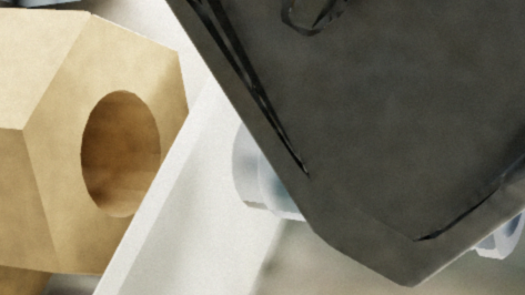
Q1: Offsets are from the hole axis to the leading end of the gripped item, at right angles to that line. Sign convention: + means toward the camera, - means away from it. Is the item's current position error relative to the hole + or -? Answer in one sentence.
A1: The error is +.

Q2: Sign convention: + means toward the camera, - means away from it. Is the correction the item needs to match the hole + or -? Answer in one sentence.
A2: The correction is -.

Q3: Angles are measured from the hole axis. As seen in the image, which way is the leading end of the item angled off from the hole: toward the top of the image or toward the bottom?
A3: top

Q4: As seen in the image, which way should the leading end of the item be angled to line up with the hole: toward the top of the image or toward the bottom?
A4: bottom

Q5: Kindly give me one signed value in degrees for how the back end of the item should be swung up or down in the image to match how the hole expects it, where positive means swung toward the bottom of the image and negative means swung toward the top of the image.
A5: -1.9°

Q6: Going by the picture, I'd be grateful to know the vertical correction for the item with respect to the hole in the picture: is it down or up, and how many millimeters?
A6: Down, 1.2 mm

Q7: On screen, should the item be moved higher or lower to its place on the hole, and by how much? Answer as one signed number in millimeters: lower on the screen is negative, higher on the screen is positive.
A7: -1.2 mm

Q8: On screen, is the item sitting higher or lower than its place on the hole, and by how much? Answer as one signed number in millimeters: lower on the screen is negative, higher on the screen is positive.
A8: +1.2 mm
